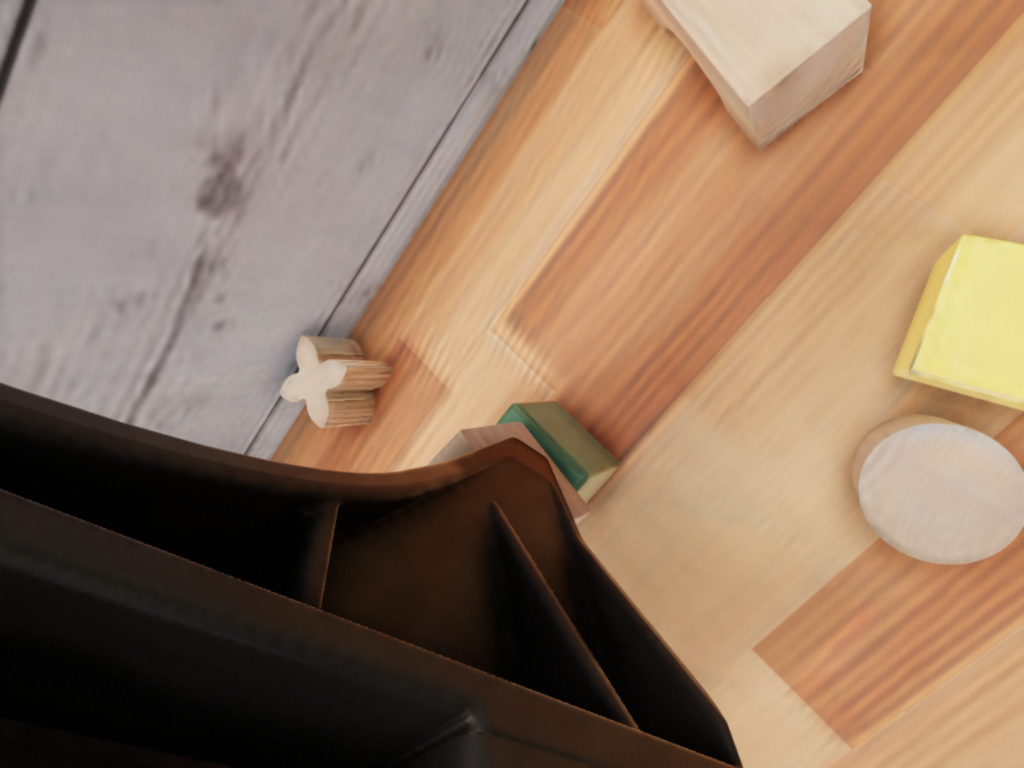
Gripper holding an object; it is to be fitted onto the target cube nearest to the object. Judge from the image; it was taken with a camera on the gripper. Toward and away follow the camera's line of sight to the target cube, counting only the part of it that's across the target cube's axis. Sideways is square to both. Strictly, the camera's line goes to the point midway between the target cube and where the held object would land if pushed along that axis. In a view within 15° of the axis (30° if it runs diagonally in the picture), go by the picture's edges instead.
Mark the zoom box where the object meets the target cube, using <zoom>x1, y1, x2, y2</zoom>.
<zoom>370, 340, 700, 670</zoom>
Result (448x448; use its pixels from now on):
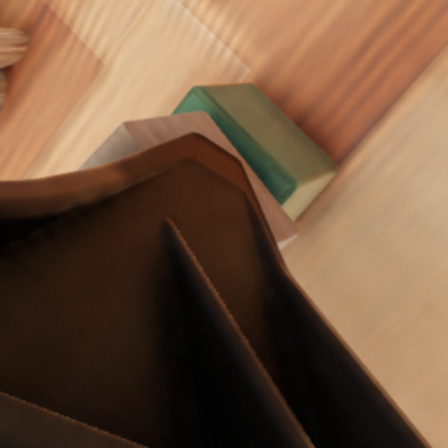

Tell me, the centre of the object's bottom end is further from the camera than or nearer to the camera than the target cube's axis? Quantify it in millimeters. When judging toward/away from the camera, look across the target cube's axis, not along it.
Nearer, 0.5 mm

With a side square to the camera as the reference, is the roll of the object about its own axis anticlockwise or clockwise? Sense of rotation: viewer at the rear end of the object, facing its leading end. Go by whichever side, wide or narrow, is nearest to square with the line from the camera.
Anticlockwise

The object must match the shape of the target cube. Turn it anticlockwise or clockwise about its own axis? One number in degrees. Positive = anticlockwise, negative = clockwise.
+6

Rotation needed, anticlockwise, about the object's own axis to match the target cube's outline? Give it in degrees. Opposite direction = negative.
+6

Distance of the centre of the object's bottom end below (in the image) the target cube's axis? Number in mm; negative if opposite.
+5.9

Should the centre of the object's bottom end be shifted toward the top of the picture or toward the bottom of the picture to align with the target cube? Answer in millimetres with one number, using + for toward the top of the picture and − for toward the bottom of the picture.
+5.9

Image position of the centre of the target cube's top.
x=201, y=184

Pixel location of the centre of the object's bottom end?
x=200, y=216

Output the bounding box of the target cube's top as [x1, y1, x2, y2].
[115, 82, 298, 287]

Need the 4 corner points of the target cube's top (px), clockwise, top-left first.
x=192, y=82, x=298, y=186, x=210, y=287, x=115, y=181

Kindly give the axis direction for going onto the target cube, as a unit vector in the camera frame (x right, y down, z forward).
[0.46, -0.01, 0.89]

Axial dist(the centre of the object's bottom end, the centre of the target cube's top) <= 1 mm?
No

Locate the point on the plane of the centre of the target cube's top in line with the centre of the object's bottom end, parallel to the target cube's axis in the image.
x=213, y=211
